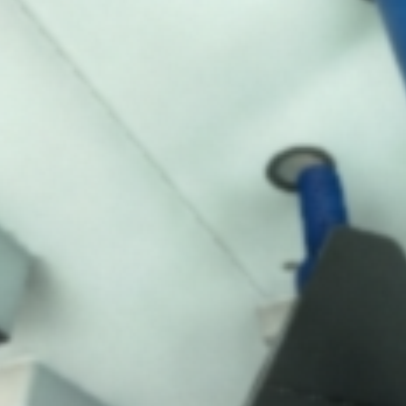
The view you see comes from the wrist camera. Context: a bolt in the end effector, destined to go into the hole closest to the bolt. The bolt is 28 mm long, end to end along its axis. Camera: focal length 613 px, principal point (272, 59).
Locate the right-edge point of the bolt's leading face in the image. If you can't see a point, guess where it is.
(340, 176)
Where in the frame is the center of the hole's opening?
(300, 170)
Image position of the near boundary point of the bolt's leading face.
(316, 163)
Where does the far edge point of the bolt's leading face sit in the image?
(320, 193)
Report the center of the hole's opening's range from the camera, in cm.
11.6 cm
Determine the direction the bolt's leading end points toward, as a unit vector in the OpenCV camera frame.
[-0.06, -0.58, 0.81]
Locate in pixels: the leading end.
(318, 179)
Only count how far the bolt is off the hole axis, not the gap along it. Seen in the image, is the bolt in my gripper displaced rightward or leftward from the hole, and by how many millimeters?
Rightward, 3 mm
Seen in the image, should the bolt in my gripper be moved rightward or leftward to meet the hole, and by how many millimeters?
Leftward, 3 mm
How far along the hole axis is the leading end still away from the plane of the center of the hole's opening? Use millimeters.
1 mm
